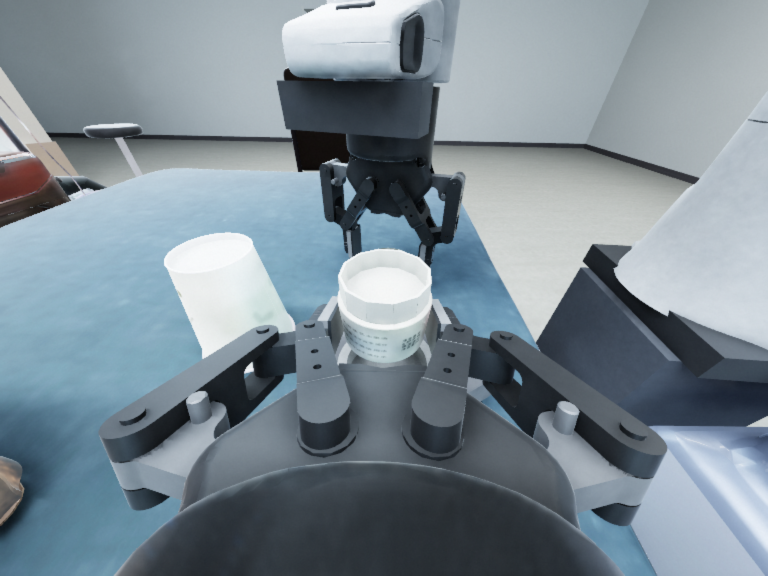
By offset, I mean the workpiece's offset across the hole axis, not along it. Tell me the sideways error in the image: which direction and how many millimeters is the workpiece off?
Left, 2.2 mm

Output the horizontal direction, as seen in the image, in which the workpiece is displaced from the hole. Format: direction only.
left

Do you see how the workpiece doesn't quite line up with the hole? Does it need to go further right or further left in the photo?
It needs to go further right.

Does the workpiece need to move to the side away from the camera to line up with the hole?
No

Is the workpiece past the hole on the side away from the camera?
Yes

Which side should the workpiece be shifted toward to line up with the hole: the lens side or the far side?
the lens side
